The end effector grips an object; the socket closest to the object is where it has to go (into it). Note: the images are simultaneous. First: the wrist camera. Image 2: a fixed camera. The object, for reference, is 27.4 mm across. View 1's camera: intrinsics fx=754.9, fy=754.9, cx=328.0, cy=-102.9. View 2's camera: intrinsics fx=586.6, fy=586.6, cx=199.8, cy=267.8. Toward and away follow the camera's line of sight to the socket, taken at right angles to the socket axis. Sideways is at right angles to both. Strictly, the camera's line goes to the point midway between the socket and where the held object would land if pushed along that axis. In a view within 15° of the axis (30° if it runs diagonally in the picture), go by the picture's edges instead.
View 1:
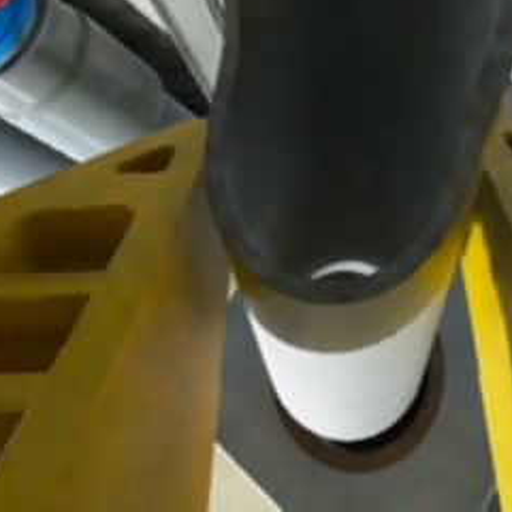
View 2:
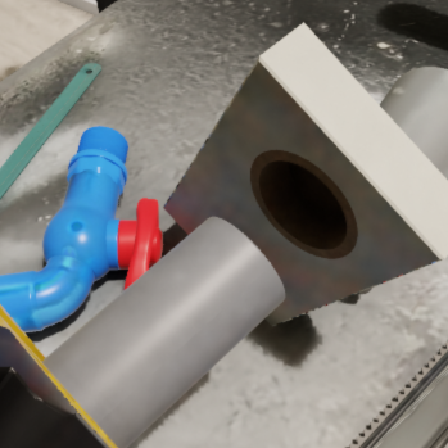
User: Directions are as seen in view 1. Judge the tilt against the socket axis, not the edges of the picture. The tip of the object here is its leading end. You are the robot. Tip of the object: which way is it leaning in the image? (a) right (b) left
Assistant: b
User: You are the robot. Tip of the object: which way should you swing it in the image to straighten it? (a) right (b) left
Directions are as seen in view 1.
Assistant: a
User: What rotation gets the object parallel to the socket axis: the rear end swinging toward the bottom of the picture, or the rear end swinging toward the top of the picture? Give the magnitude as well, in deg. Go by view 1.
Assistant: 6.6° down
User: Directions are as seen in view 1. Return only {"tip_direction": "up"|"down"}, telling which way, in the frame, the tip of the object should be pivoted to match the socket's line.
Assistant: {"tip_direction": "up"}
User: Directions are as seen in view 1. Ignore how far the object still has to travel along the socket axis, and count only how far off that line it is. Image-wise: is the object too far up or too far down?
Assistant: Too far up
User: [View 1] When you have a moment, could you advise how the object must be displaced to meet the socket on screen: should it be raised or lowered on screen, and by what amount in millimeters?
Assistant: Lowered, 1 mm
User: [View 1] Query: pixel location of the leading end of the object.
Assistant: (346, 344)
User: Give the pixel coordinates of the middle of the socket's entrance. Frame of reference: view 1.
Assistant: (356, 362)
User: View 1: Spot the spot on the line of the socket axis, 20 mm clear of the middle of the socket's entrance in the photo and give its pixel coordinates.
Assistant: (343, 351)
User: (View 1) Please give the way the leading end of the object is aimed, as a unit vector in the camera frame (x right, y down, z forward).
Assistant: [0.02, 0.69, 0.73]
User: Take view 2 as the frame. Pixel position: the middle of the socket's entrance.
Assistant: (300, 206)
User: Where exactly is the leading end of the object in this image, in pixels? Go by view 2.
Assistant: (245, 259)
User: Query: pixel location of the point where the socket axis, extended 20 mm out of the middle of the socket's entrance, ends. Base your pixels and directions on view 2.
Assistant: (250, 254)
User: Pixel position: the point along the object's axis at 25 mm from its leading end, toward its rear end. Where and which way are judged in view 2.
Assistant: (170, 327)
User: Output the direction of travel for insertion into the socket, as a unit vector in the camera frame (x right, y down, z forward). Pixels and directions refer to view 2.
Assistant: [0.68, -0.63, 0.37]
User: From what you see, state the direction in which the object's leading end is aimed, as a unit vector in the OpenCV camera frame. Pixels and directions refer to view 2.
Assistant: [0.73, -0.64, 0.22]
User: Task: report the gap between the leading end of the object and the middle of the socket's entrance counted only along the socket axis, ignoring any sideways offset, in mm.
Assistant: 21
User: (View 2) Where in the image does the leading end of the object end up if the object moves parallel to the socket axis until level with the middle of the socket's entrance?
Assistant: (299, 208)
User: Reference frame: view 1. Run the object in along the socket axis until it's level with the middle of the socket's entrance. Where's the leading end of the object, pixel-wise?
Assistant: (359, 357)
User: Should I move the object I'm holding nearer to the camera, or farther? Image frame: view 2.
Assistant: I should move it nearer.
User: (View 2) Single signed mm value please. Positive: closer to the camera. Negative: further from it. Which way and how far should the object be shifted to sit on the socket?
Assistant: 1
